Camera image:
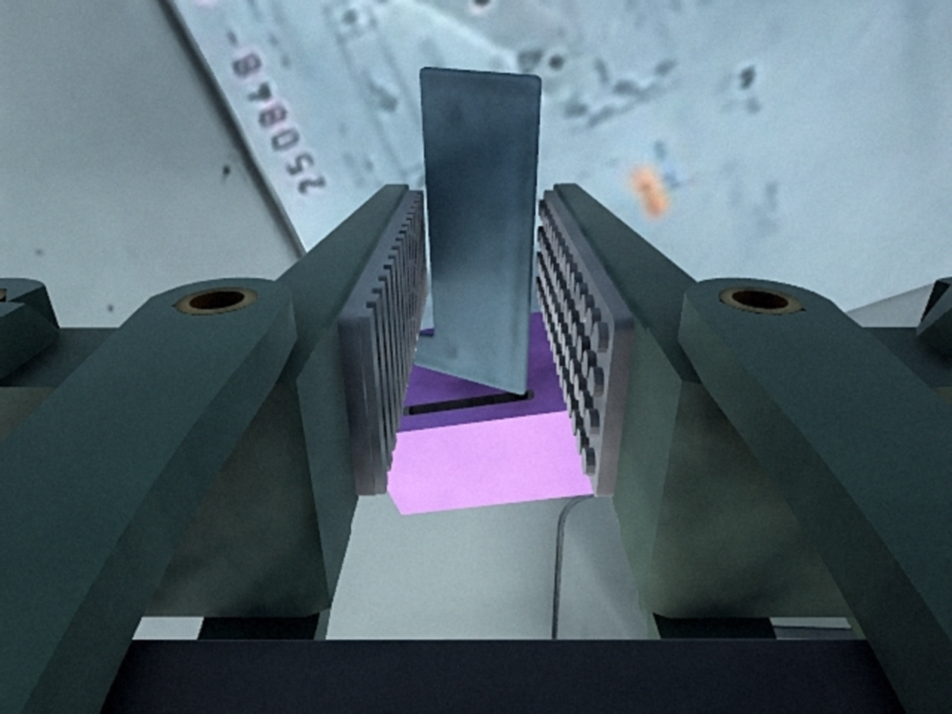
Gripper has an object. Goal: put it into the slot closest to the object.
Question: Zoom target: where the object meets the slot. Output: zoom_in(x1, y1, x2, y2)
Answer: zoom_in(100, 70, 620, 590)
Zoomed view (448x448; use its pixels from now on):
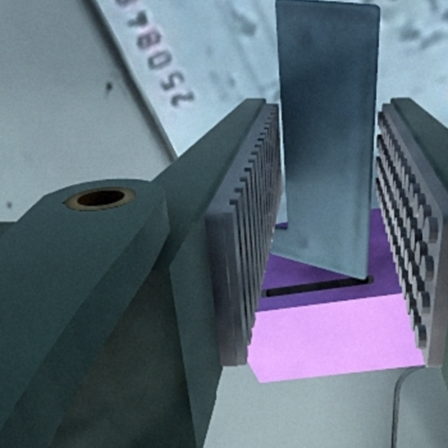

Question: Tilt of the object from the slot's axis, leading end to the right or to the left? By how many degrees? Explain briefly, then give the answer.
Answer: Leading end at [316, 265]
50 mm back along its center line: [322, 76]
If it were straight, that would be at [265, 103]
The difference has a component of 64.7 px to the right
At about 4.8 px/mm, that's 64.7 / 4.8 = 13.5 mm
Its tail end leans asin(13.5 / 50) = 16° that way, so its leading end points to the left
So: left, 16°

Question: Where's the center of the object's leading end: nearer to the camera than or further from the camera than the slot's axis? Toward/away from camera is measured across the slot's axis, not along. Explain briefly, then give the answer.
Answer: Leading end at [316, 265], slot at [316, 286]
Gap along the axis ≈ 10.7 mm
Pushed straight in, it lands at [324, 290]
Its miss has a component of 6.1 px nearer to the camera
Scale that way ≈ 2.67 px/mm
Offset = 6.1 / 2.67 = 2.3 mm
So: nearer

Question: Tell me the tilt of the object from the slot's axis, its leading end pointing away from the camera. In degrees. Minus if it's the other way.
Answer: -10

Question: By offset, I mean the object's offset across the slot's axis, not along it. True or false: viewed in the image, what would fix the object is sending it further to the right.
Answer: False

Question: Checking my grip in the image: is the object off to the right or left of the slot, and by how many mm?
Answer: Right, 1.7 mm

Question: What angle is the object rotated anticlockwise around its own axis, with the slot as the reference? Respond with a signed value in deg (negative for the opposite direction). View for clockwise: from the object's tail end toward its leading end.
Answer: -25

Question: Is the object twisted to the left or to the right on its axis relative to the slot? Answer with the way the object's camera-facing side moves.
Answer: left

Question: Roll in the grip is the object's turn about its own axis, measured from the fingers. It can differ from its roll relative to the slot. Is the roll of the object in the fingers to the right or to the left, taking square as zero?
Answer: left

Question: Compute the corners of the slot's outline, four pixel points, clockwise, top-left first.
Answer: [266, 289], [368, 275], [368, 283], [265, 297]

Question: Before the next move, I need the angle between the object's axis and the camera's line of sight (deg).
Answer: 55°
